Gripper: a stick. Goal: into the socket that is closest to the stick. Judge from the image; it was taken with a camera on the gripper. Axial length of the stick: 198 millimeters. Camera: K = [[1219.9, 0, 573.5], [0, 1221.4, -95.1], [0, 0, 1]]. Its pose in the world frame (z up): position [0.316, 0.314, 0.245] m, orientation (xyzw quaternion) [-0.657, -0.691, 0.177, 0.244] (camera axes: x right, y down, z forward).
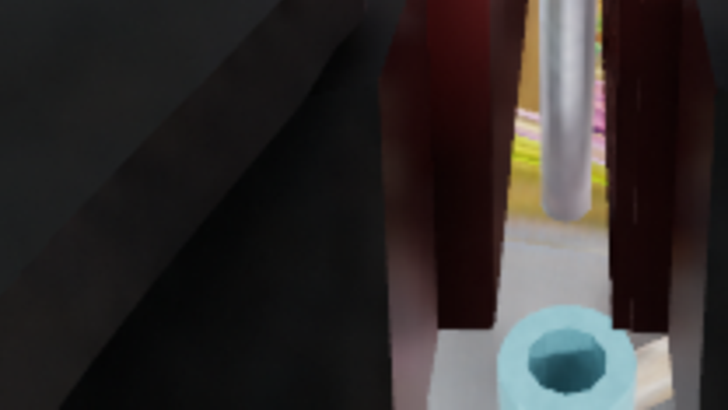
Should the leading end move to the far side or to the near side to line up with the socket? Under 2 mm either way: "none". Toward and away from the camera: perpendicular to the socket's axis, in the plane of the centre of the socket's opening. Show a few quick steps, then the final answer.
Leading end at [566, 202], socket at [567, 360]
Gap along the axis ≈ 26.7 mm
Pushed straight in, it lands at [566, 330]
Its miss has a component of 29.5 px to the far side
Scale that way ≈ 5.62 px/mm
Offset = 29.5 / 5.62 = 5.2 mm
Answer: Near side
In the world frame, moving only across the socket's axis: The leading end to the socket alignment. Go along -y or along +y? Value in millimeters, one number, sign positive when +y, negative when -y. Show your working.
Move right ≈ 0.2 mm, along [-0.02, 0.99, 0.10]
Move to the far side ≈ -5.2 mm, along [-0.92, 0.02, -0.40]
y: 0.2 × 0.99 + -5.2 × 0.02 = 0.1 mm
Answer: +0.1
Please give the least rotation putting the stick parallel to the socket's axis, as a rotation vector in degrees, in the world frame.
[1, -8, -1]
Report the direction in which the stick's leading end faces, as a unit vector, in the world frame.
[0.26, 0.09, -0.96]
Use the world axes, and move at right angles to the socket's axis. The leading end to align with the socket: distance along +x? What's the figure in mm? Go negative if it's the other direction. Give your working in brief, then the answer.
Move right ≈ 0.2 mm, along [-0.02, 0.99, 0.10]
Move to the far side ≈ -5.2 mm, along [-0.92, 0.02, -0.40]
x: 0.2 × -0.02 + -5.2 × -0.92 = 4.8 mm
Answer: +4.8
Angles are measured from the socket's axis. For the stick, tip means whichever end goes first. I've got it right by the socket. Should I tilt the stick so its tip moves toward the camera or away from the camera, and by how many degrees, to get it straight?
Tip toward the camera, 8°
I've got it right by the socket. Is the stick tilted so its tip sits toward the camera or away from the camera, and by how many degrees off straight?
Tip away from the camera, 8°
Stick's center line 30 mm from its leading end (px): [567, 53]
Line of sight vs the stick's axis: 36°
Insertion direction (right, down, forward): [0.00, 0.85, 0.53]
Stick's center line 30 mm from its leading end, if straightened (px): [566, 29]
